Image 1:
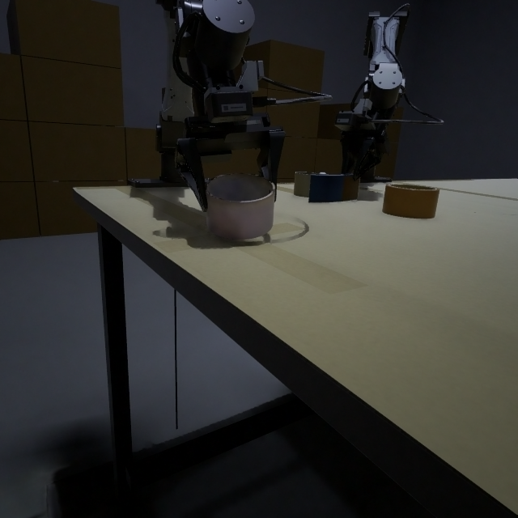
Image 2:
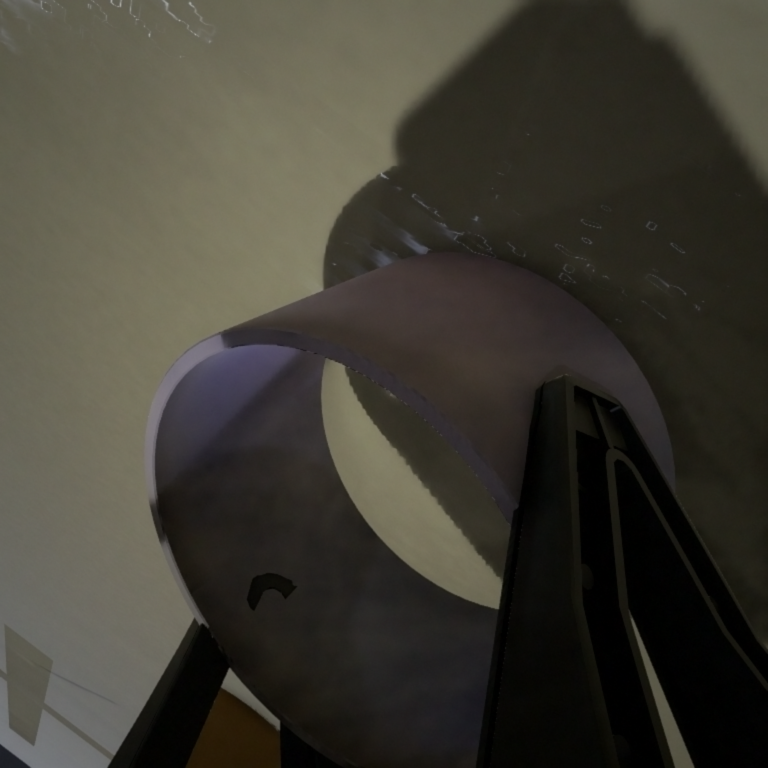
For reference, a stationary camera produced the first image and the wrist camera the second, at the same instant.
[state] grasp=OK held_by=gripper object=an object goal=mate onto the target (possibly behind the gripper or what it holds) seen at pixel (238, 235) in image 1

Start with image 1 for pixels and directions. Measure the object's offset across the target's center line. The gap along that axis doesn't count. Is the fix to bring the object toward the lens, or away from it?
Toward the lens, 1 mm.
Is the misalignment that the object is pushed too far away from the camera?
Yes
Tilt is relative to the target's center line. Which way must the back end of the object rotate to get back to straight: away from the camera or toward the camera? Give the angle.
Away from the camera, 18°
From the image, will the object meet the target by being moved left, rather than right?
Yes
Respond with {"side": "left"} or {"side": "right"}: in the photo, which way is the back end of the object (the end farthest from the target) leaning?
{"side": "left"}
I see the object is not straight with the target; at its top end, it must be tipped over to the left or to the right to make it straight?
It must be tipped to the right.
